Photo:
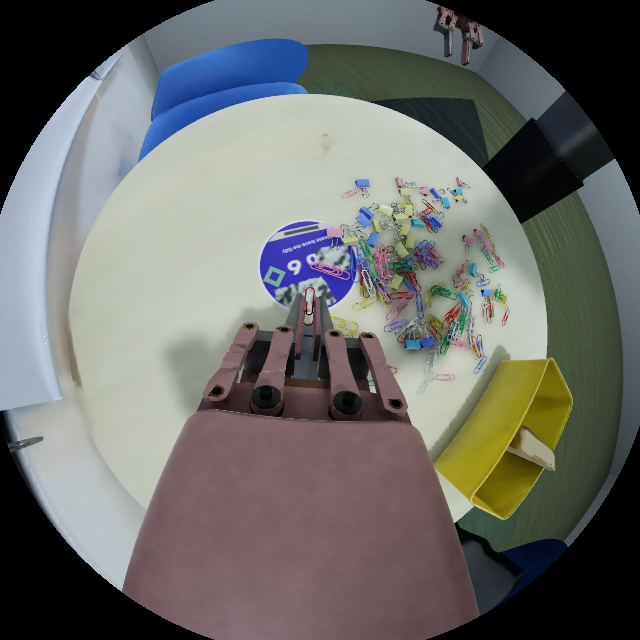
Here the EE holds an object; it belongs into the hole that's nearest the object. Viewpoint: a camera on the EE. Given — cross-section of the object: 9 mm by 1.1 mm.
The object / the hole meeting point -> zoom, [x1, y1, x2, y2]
[260, 280, 360, 380]
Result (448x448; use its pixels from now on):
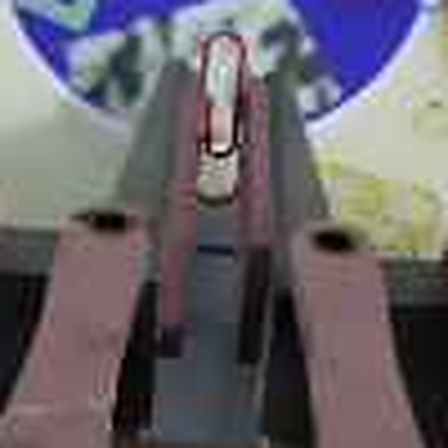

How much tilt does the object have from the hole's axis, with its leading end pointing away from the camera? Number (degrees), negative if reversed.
0

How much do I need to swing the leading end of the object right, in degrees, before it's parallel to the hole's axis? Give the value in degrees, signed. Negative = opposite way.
0

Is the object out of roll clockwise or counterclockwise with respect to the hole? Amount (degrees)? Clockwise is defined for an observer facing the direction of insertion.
Unclear from this view: somewhere between 13 degrees clockwise and 30 degrees counterclockwise. I'd look again from closer, or from another side.

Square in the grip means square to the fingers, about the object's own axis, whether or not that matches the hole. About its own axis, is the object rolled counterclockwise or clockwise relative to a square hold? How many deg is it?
Hard to tell from this view: probably between 4 degrees clockwise and 38 degrees counterclockwise. A closer look or another angle would help.

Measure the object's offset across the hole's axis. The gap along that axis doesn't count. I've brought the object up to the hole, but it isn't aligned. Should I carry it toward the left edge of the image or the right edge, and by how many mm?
The right edge, 3 mm

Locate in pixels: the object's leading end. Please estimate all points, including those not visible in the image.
(214,205)

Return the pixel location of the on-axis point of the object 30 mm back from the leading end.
(229,50)

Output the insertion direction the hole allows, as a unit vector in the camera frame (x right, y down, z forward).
[-0.11, 0.89, 0.45]

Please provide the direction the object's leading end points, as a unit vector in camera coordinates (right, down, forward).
[-0.10, 0.89, 0.45]

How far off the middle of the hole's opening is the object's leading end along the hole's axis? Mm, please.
10 mm

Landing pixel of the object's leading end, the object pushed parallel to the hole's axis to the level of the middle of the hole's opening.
(210,254)

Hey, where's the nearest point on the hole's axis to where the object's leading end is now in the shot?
(230,202)

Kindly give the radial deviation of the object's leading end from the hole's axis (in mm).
3 mm
